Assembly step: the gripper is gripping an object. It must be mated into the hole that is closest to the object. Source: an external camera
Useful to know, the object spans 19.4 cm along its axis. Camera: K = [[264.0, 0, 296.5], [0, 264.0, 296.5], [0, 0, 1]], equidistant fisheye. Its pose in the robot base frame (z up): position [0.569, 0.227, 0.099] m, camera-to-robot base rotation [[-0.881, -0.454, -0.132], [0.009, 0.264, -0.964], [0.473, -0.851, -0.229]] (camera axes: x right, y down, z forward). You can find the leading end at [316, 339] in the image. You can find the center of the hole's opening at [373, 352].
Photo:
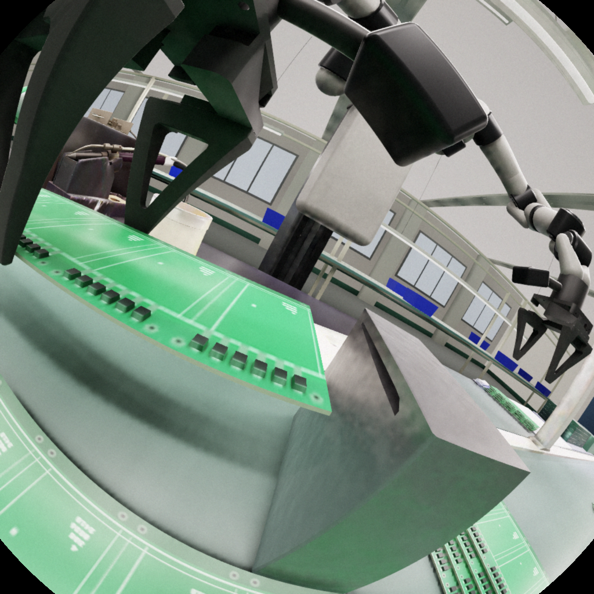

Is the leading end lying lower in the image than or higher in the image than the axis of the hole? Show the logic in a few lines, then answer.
Leading end at [316, 339], hole at [373, 352]
Gap along the axis ≈ 22.0 mm
Pushed straight in, it lands at [368, 367]
Its miss has a component of 16.2 px toward the bottom of the picture
Scale that way ≈ 2.73 px/mm
Offset = 16.2 / 2.73 = 5.9 mm
Answer: Lower

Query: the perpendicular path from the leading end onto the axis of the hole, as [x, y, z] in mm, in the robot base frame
[-0.9, -5.4, 4.5]

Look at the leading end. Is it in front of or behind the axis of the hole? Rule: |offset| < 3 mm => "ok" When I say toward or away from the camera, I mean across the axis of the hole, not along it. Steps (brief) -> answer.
Leading end at [316, 339], hole at [373, 352]
Gap along the axis ≈ 22.0 mm
Pushed straight in, it lands at [368, 367]
Its miss has a component of 3.4 px toward the viewer
Scale that way ≈ 0.87 px/mm
Offset = 3.4 / 0.87 = 3.9 mm
Answer: In front

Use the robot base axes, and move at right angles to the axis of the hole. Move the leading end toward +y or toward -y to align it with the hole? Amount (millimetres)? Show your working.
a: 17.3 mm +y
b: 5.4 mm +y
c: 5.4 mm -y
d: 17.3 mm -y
Move toward the bottom of the picture ≈ -5.9 mm, along [0.05, 0.29, -0.95]
Move away from the viewer ≈ 3.9 mm, along [-0.16, -0.94, -0.30]
y: -5.9 × 0.29 + 3.9 × -0.94 = -5.4 mm
Answer: c

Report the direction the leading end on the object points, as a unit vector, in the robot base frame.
[-1.00, 0.00, 0.06]

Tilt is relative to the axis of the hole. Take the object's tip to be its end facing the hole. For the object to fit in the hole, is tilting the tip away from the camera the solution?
No

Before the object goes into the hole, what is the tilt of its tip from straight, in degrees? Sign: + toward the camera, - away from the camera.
-8°

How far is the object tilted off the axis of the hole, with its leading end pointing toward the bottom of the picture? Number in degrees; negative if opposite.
-6

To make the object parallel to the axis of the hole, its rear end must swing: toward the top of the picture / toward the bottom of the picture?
Up

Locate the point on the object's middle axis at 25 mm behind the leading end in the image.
[249, 310]

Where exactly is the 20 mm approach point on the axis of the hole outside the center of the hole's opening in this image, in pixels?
[327, 326]

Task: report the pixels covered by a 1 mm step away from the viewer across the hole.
0.8

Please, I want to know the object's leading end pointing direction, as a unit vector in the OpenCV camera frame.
[0.91, 0.40, 0.12]

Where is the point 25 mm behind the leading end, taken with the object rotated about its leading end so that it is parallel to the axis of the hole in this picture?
[253, 303]
